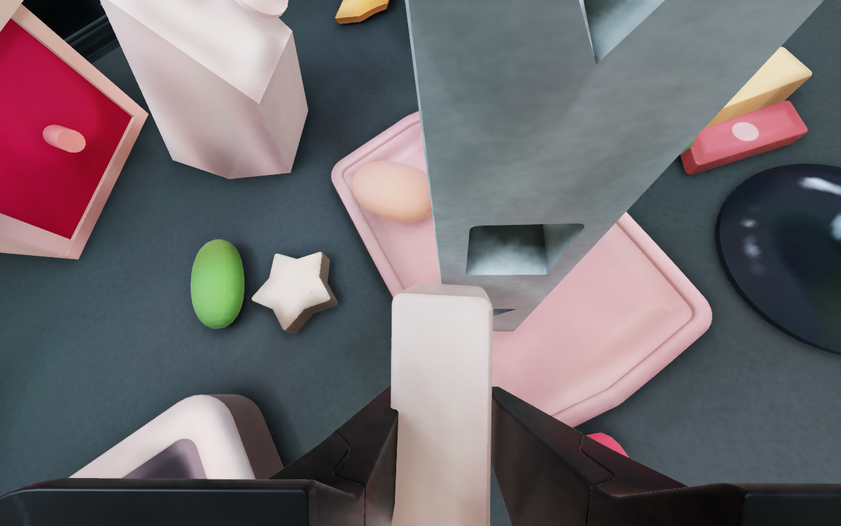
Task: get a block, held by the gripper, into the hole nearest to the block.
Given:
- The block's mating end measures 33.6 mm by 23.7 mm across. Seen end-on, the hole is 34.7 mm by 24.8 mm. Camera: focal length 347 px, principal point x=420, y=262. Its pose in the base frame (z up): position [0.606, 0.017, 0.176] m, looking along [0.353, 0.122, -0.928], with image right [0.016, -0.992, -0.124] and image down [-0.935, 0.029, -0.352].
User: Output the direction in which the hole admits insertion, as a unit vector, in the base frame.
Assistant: [1.00, -0.02, 0.00]
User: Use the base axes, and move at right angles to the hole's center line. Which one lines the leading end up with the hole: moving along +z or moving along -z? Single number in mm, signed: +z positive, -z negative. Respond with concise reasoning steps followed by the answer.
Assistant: Move right ≈ 18.5 mm, along [-0.02, -1.00, 0.04]
Move to the far side ≈ -3.4 mm, along [0.00, -0.04, -1.00]
z: 18.5 × 0.04 + -3.4 × -1.0 = 4.1 mm
=> +4.1
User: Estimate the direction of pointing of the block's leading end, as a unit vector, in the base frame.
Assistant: [0.93, -0.05, 0.37]
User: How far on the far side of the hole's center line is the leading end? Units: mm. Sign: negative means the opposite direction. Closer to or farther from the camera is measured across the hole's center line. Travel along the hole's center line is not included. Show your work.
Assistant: Leading end at x=445, y=287, hole at x=514, y=254
Gap along the axis ≈ 7.8 mm
Pushed straight in, it lands at x=445, y=260
Its miss has a component of 4.5 px to the far side
Scale that way ≈ 1.35 px/mm
Offset = 4.5 / 1.35 = 3.3 mm
=> +3.3
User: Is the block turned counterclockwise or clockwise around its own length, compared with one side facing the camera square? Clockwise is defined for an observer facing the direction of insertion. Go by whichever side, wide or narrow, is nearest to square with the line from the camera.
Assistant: Counterclockwise
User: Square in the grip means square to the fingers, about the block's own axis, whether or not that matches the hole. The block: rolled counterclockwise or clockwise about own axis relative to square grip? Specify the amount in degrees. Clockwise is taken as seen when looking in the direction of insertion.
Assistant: Counterclockwise, 10°
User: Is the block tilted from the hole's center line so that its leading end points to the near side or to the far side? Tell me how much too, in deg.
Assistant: Near side, 22°
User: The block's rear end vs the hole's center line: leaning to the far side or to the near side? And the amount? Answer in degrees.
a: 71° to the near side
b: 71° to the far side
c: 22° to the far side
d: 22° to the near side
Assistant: c
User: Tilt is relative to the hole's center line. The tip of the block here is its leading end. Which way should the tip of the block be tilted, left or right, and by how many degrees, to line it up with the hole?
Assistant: Left, 3 degrees
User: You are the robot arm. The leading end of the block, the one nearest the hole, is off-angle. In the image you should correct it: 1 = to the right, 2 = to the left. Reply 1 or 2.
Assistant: 2
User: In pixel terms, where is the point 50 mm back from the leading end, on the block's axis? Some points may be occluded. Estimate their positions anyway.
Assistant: x=441, y=468
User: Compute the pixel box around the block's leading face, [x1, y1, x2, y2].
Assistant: [391, 281, 490, 295]
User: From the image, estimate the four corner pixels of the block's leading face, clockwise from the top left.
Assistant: x=391, y=292, x=414, y=281, x=484, y=284, x=490, y=295
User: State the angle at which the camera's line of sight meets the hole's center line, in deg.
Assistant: 68°
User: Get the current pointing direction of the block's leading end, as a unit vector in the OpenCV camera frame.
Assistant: [0.02, -1.00, -0.02]
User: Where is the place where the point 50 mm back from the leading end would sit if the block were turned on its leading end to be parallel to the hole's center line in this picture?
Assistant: x=443, y=503
